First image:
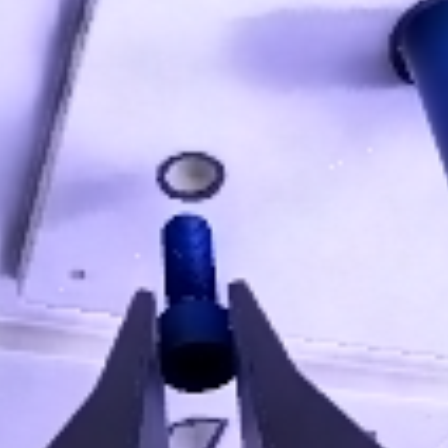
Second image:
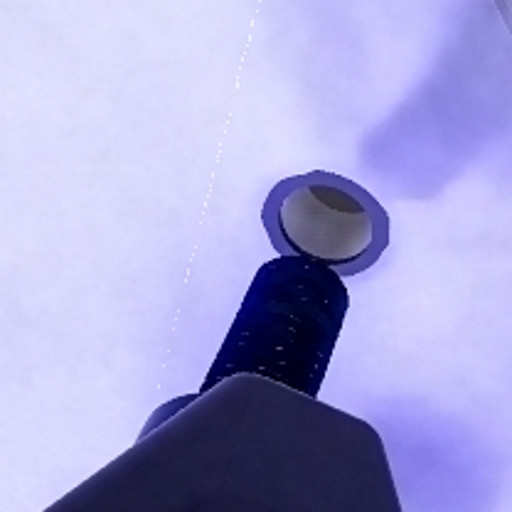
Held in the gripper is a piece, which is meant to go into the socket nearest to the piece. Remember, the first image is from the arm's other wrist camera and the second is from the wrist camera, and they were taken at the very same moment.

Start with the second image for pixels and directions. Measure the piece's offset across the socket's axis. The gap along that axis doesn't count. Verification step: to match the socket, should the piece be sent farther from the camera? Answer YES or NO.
YES
